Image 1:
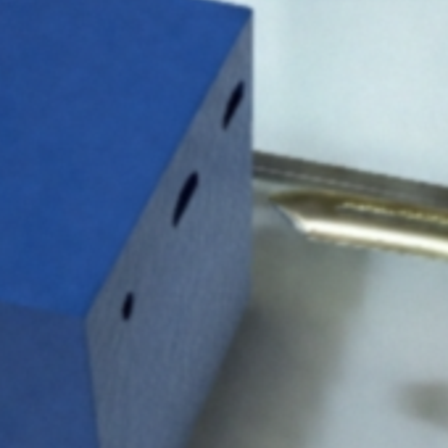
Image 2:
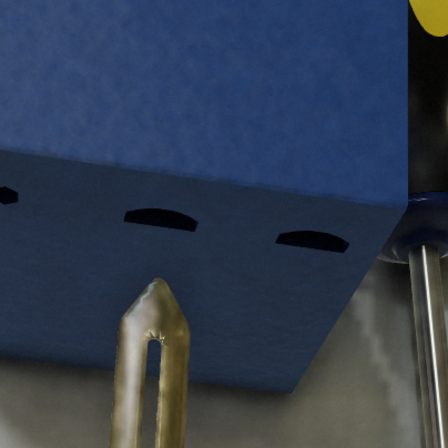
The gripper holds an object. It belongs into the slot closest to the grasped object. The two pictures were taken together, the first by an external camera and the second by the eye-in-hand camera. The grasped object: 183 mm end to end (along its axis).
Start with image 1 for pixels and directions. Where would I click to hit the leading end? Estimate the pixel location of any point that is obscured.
(268, 197)
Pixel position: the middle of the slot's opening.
(185, 196)
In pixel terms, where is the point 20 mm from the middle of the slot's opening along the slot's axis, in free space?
(328, 225)
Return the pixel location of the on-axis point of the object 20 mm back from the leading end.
(413, 226)
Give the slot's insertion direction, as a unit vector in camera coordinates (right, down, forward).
[-0.98, -0.20, 0.02]
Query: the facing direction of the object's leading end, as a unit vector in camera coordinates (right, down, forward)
[-0.98, -0.20, 0.03]
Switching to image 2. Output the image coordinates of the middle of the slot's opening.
(161, 218)
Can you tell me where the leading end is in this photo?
(159, 279)
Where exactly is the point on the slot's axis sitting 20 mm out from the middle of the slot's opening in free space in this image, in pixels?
(151, 343)
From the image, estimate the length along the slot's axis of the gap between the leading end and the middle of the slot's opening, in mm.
11.6 mm
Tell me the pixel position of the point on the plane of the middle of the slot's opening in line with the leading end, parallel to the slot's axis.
(164, 206)
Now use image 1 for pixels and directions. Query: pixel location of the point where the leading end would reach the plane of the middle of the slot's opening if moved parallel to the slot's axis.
(184, 179)
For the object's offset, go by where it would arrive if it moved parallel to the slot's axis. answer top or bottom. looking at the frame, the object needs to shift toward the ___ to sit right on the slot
bottom
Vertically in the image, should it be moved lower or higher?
Lower
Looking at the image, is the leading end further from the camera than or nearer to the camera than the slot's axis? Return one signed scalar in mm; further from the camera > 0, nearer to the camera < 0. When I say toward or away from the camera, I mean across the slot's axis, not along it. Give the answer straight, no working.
-1.9
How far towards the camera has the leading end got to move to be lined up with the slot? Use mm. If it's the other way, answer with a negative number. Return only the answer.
-1.9
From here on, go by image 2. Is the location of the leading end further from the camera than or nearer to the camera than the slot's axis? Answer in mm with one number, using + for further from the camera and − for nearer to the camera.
-2.8
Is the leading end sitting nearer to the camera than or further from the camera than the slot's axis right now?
nearer
